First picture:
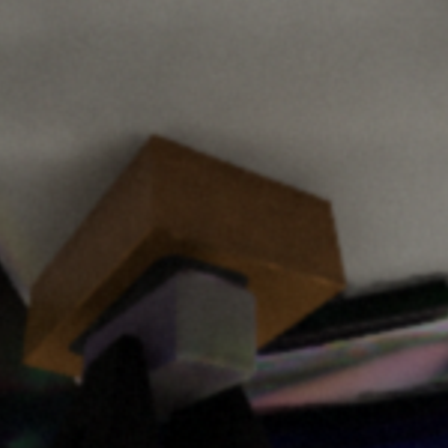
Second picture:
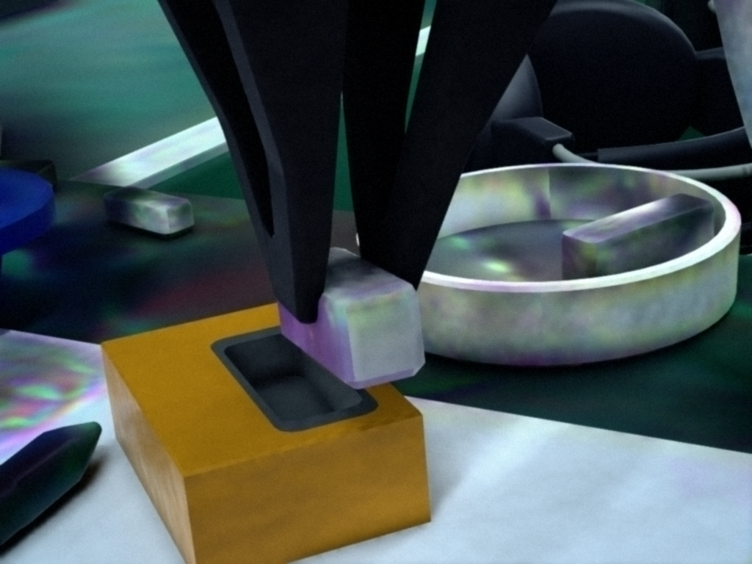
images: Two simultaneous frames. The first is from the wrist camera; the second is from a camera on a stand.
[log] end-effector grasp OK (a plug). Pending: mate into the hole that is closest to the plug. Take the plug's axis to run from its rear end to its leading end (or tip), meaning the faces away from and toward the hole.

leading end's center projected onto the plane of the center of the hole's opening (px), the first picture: [162, 272]
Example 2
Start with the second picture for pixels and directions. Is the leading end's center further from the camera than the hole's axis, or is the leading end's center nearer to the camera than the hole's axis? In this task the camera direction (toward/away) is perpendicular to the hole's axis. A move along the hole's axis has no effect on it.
nearer
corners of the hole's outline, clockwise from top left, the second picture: [219, 347], [295, 330], [367, 402], [283, 424]
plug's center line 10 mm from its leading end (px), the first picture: [160, 365]
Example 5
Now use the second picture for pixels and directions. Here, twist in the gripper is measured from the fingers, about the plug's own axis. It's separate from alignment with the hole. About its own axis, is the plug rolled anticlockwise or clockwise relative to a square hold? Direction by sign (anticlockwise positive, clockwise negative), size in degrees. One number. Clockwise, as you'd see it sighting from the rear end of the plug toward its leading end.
-1
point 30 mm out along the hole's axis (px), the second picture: [272, 223]
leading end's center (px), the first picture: [163, 312]
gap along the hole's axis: 8.3 mm
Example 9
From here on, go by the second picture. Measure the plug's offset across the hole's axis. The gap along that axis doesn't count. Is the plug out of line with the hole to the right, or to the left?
right
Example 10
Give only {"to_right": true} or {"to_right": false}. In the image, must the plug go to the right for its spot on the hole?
{"to_right": false}
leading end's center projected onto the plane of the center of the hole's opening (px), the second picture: [354, 399]
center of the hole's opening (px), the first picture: [150, 319]
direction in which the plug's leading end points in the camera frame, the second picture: [0.12, 0.96, 0.26]
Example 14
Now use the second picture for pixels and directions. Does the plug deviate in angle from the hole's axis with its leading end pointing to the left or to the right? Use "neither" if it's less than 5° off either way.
neither
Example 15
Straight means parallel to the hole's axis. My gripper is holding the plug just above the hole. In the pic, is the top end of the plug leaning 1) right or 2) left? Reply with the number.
2
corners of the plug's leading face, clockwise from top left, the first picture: [84, 333], [182, 261], [257, 284], [148, 350]
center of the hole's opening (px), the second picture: [289, 373]
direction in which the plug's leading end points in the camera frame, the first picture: [0.02, -0.74, 0.67]
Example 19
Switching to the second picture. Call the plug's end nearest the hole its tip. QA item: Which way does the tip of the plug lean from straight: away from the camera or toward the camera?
The tip leans 6° toward the camera.
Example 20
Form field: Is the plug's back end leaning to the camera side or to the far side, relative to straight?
The back end leans 6° to the far side.
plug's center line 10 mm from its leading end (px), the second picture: [343, 303]
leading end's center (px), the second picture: [350, 356]
